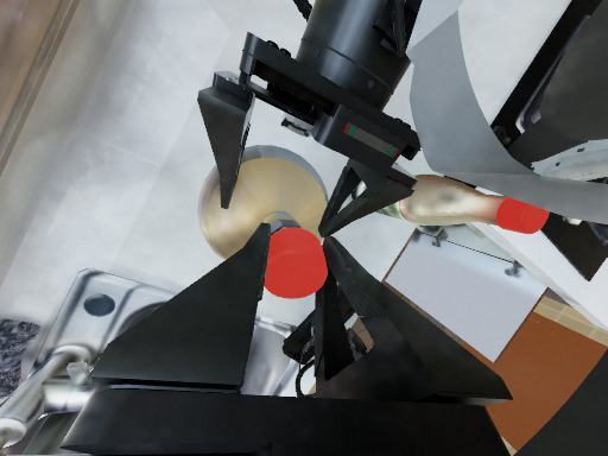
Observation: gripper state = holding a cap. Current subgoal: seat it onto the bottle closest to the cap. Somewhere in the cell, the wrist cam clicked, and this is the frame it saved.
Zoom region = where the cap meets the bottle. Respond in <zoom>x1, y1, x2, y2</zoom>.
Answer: <zoom>220, 220, 340, 340</zoom>
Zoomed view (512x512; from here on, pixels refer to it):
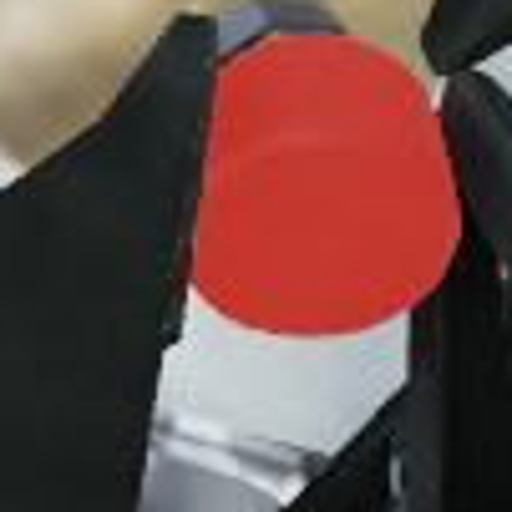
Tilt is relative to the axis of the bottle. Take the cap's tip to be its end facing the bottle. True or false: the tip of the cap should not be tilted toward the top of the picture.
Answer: True
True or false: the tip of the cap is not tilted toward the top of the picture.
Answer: False
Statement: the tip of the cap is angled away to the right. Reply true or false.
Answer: true
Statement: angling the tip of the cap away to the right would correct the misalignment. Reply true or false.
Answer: false
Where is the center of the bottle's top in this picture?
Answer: (295, 113)
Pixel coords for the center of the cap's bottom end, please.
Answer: (312, 133)
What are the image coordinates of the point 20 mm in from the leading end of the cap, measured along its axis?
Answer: (317, 246)
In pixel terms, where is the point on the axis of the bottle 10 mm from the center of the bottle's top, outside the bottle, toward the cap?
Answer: (311, 139)
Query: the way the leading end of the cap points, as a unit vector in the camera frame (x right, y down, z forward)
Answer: [-0.08, -0.52, 0.85]
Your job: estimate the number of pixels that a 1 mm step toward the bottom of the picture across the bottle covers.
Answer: 7.0
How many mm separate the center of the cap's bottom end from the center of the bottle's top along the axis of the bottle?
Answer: 7.7 mm
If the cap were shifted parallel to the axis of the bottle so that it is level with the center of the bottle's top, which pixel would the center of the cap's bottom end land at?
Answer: (299, 114)
